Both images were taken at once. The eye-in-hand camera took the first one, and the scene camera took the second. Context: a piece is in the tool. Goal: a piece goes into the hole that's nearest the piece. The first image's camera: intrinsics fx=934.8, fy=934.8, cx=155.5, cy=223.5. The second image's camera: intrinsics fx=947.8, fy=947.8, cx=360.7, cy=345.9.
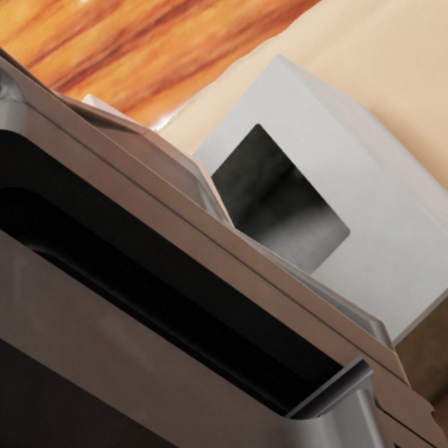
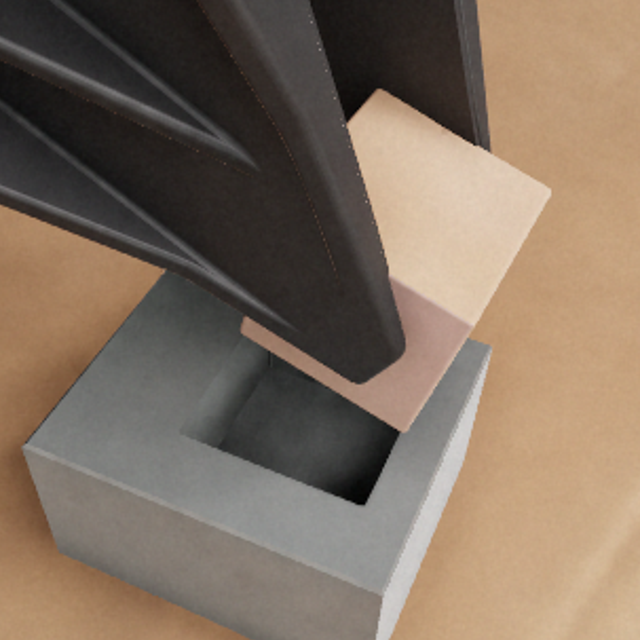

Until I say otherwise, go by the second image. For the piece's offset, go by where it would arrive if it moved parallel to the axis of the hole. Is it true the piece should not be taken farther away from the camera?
Yes
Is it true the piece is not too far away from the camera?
No
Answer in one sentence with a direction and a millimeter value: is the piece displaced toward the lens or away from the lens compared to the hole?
It is displaced 10.5 mm away from the lens.
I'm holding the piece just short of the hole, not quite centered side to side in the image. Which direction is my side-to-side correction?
Leftward.
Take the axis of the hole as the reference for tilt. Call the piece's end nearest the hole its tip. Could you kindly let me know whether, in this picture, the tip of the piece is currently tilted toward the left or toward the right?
The tip is tilted toward the left.
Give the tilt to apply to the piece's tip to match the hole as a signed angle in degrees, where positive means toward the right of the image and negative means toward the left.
+12°
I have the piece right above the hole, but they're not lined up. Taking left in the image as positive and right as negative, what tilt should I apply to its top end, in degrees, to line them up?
12°
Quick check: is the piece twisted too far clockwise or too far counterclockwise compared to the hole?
clockwise
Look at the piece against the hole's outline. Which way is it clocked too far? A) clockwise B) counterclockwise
A
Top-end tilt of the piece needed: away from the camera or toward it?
The top end needs tilting 7° away from the camera.
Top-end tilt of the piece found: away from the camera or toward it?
The top end is tilted 7° toward the camera.
